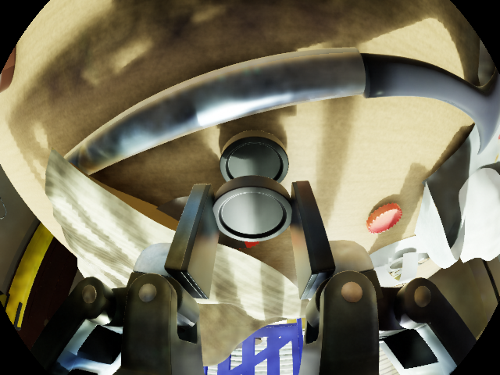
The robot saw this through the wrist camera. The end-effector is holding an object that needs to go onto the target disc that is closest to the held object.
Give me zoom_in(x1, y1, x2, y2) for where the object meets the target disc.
zoom_in(170, 100, 330, 260)
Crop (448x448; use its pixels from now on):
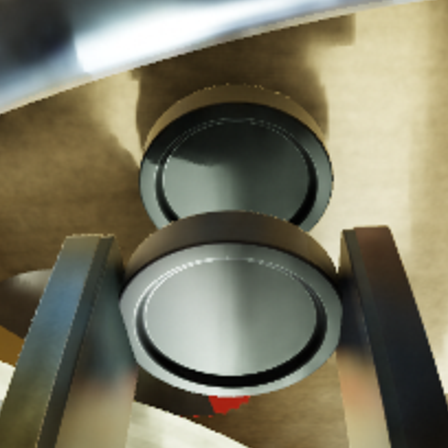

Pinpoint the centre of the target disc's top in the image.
[236, 190]

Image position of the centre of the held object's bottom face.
[230, 298]

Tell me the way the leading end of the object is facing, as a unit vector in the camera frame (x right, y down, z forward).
[0.02, -0.62, 0.78]

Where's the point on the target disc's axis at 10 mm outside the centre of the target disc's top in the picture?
[237, 230]

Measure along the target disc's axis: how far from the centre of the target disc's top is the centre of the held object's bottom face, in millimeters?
18 mm

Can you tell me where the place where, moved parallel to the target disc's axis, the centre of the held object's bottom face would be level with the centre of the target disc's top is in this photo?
[230, 221]

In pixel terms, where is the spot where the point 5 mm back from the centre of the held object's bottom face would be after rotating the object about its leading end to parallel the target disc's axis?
[230, 324]

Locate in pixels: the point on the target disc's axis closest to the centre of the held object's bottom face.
[237, 265]

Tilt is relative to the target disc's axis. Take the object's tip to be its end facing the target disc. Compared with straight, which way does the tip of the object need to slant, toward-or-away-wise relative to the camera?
Toward the camera

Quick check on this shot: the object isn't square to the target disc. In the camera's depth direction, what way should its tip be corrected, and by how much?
Toward the camera, 4°

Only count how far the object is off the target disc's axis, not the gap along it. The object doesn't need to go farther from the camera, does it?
No, it doesn't.

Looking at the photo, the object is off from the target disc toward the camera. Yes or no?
No

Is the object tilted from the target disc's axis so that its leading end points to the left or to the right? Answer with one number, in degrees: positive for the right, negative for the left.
+1

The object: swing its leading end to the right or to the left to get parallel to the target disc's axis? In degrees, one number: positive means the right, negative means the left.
-1

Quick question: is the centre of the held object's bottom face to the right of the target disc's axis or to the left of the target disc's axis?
left

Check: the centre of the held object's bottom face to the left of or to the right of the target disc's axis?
left

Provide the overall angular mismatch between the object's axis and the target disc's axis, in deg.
4
